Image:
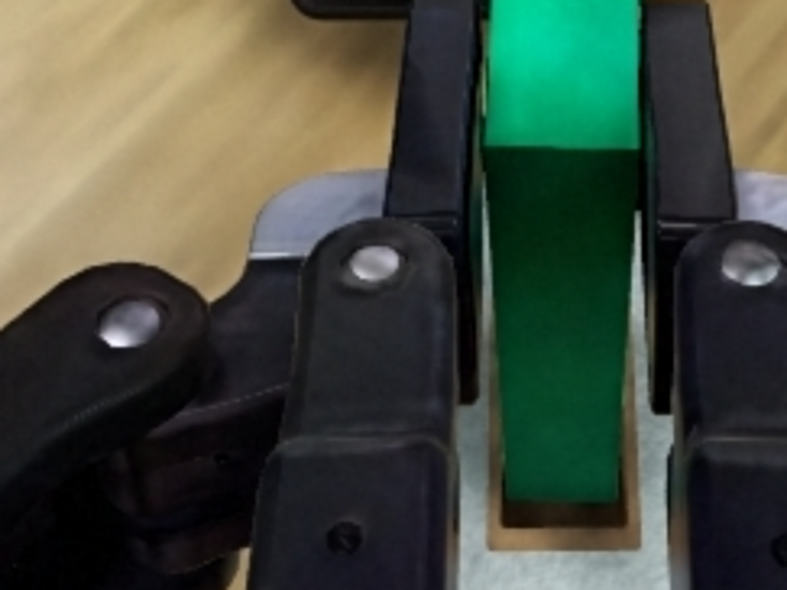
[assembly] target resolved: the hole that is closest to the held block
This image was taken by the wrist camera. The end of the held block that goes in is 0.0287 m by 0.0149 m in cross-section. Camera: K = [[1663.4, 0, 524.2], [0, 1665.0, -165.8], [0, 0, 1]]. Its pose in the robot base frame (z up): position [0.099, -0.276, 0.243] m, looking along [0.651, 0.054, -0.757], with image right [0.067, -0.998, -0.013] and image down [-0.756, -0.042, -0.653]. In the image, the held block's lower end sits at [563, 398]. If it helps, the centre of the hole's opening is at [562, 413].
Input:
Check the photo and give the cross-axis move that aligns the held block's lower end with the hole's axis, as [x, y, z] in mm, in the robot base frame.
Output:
[-1.7, 0.0, 0.0]

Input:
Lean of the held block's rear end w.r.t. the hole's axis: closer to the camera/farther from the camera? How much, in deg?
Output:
farther, 1.3°

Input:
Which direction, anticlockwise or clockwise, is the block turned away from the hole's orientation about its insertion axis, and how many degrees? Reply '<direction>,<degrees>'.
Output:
clockwise,1.8

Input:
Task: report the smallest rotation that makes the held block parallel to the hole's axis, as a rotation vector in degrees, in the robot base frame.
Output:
[0, -1, 0]

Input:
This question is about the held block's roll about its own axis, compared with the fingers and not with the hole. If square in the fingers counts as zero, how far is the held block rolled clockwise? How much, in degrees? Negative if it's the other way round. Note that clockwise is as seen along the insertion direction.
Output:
1.3

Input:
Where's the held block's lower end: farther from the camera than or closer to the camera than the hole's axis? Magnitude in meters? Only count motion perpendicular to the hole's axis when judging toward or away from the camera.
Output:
farther, 0.002 m

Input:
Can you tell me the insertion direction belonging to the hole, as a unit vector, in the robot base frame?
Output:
[0.00, 0.00, -1.00]

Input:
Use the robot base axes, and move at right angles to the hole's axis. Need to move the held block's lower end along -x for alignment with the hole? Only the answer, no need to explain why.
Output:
yes

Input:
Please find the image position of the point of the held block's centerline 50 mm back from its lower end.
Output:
[564, 218]

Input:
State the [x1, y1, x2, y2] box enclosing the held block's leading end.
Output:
[505, 300, 617, 504]

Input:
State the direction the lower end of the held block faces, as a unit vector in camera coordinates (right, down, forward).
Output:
[0.01, 0.67, 0.74]

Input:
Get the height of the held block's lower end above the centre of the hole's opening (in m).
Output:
0.001 m
